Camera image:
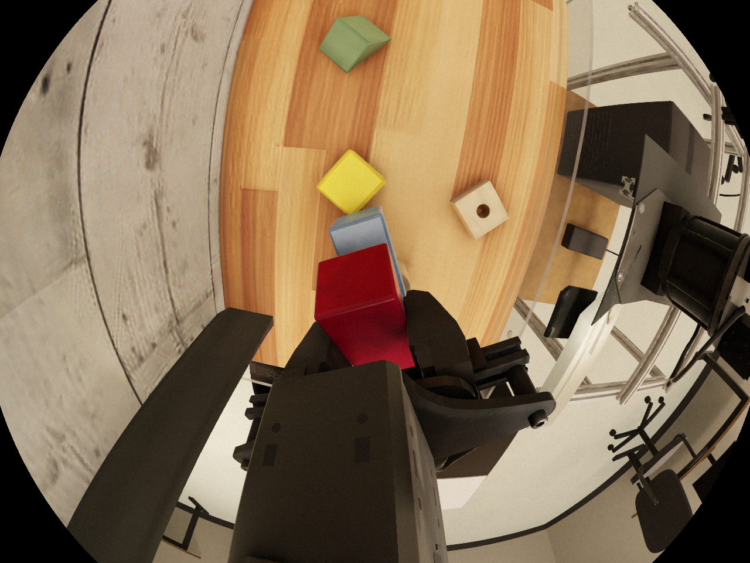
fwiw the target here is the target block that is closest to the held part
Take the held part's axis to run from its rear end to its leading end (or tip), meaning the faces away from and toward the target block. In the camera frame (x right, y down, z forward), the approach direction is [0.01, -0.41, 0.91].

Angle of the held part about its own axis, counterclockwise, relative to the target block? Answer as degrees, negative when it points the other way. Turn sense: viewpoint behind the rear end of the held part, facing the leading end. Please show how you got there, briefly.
Across its leading end, its midline runs from (343, 304) to (402, 289)
Matched to the target block, that would run from (343, 304) to (402, 289)
So it's rolled about 0°
So: 0
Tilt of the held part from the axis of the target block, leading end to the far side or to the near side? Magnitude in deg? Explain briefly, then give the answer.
If it were straight, the held part would be seen about 28° from end-on
It's seen about 50° from end-on
Its rear end leans 50 - 28 = 22° to the far side, so its leading end points to the near side
So: 22 degrees to the near side
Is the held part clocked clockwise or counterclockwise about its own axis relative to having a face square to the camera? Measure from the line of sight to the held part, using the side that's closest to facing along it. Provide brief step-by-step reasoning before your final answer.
Across its leading end, its midline runs from (343, 304) to (402, 289)
Square to the camera, that would run from (341, 300) to (402, 293)
So it's rolled about 12° counterclockwise
So: counterclockwise
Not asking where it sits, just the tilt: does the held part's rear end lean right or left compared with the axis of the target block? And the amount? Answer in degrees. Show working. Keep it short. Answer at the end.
Leading end at (372, 296)
20 mm back along its center line: (376, 332)
If it were straight, that would be at (371, 319)
The difference has a component of 5.8 px right
At about 2.4 px/mm, that's 5.8 / 2.4 = 2.4 mm
Its rear end leans asin(2.4 / 20) = 7° that way, so its leading end points left
So: 7 degrees right
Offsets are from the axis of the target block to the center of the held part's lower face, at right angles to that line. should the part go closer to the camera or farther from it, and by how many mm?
closer to the camera, 5.0 mm
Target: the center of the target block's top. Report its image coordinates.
(372, 276)
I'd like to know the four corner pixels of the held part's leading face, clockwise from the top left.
(317, 260), (386, 240), (412, 323), (362, 335)
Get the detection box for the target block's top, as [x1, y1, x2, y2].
[326, 212, 412, 330]
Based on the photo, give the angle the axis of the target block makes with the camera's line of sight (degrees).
23
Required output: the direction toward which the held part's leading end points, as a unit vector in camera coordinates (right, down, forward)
[-0.10, -0.72, 0.69]
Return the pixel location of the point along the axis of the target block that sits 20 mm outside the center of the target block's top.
(371, 294)
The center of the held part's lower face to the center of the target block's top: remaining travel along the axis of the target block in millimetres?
12.4 mm
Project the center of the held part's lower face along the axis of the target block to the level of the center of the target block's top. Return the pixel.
(372, 285)
